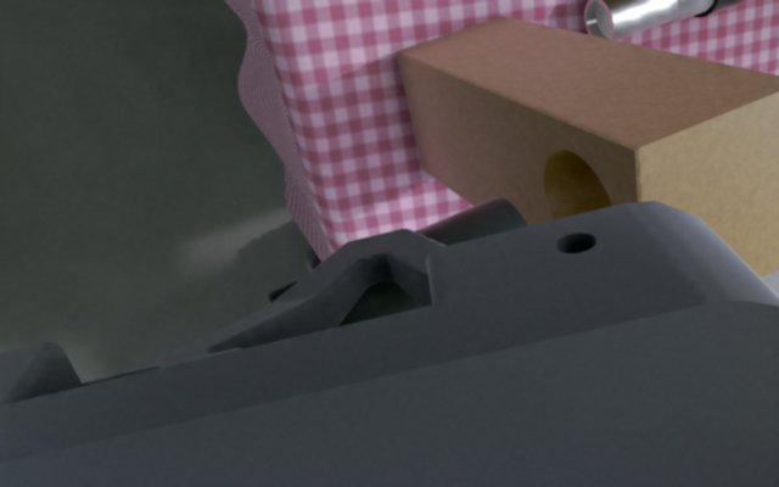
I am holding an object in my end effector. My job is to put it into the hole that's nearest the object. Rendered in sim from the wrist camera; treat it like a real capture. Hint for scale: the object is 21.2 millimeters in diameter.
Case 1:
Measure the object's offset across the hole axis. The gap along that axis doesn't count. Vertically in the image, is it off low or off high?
Low
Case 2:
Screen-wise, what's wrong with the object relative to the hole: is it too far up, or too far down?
It's too far down on the screen.
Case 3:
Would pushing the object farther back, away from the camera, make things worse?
Yes
